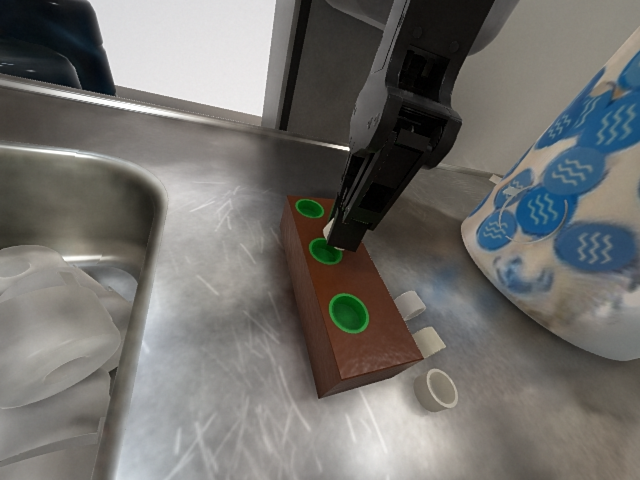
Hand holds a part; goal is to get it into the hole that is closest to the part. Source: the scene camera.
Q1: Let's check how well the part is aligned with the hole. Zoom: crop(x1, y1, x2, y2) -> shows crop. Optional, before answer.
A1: crop(260, 190, 360, 290)
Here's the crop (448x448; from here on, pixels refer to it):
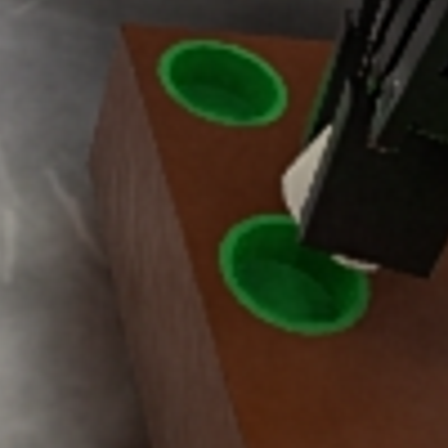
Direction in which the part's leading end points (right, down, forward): [-0.61, 0.65, 0.45]
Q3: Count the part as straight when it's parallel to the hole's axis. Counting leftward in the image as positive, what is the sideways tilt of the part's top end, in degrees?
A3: -17°
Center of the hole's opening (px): (295, 271)
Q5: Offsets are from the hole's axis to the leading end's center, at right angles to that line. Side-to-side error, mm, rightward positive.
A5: 1.6 mm
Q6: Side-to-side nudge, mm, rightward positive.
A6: -1.6 mm
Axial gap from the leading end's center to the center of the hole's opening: 8.8 mm
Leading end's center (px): (331, 222)
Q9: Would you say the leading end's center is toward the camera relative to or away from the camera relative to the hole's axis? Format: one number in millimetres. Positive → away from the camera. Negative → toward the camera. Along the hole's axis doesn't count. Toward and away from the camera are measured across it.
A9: 2.9
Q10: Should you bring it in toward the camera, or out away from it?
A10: In toward the camera
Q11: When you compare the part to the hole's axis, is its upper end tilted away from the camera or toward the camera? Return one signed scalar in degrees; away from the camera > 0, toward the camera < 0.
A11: 14
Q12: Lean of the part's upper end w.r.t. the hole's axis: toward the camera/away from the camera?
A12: Away
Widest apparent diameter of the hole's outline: 134 px
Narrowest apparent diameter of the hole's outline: 92 px
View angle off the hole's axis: 47 deg
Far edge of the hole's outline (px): (315, 231)
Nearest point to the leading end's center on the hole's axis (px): (315, 229)
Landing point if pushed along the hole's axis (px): (311, 264)
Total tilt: 22 deg
